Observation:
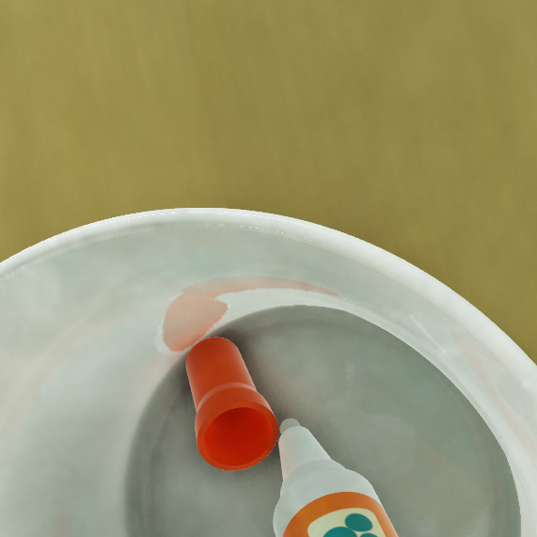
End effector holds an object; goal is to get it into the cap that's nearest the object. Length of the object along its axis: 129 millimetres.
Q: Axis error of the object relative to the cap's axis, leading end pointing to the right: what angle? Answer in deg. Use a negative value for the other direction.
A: 1.0
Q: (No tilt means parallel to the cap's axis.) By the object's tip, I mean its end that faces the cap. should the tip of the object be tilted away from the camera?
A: no
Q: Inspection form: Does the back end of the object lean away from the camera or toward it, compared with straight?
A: The back end leans 2.7° toward the camera.
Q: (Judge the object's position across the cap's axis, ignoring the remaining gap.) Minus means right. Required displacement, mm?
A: 9.3 mm
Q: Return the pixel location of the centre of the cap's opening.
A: (238, 436)
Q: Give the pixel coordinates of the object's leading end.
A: (288, 424)
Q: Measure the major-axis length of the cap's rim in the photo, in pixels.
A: 70 px
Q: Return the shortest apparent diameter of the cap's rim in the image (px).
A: 55 px
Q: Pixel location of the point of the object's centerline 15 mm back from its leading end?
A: (309, 474)
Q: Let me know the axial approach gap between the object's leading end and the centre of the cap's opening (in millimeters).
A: 2.1 mm
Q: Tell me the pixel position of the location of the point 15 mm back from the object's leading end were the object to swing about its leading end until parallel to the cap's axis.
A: (312, 476)
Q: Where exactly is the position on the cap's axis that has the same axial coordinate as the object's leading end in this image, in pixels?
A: (240, 443)
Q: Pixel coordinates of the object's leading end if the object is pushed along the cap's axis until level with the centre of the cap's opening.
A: (285, 418)
